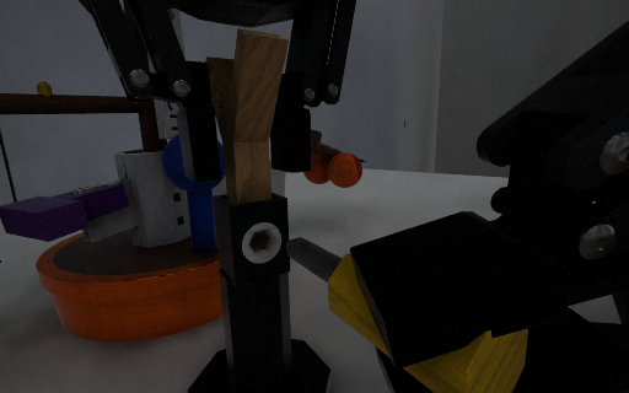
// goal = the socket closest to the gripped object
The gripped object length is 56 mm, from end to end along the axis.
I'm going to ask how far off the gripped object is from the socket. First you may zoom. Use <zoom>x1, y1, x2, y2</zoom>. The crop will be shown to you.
<zoom>210, 160, 350, 300</zoom>
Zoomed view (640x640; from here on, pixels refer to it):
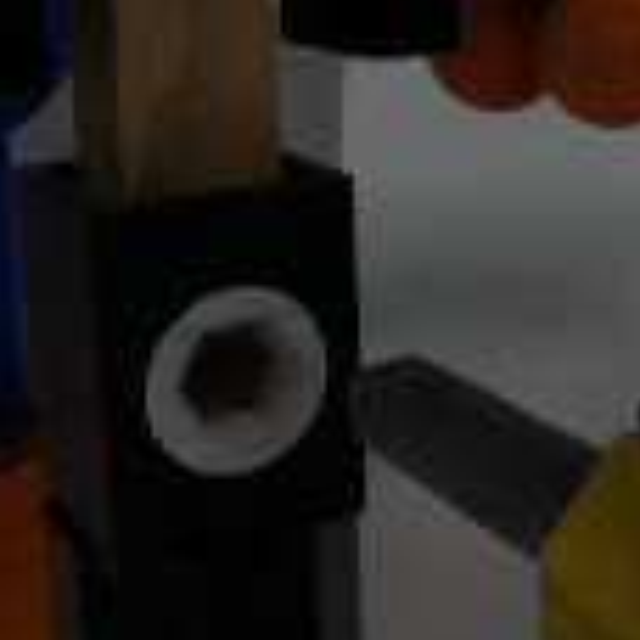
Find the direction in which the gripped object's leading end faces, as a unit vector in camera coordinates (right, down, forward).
[-0.53, -0.15, 0.84]
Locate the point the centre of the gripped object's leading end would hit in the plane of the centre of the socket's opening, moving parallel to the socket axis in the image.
[242, 308]
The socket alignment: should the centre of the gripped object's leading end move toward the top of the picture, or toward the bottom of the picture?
down
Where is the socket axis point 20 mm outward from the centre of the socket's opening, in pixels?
[367, 475]
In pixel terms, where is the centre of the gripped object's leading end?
[368, 388]
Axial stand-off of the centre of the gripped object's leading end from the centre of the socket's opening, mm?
19.6 mm
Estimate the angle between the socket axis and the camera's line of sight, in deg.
29°
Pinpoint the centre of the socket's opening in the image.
[239, 381]
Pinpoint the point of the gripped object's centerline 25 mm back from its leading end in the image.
[623, 541]
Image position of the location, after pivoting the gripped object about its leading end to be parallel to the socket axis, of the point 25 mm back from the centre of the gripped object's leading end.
[622, 547]
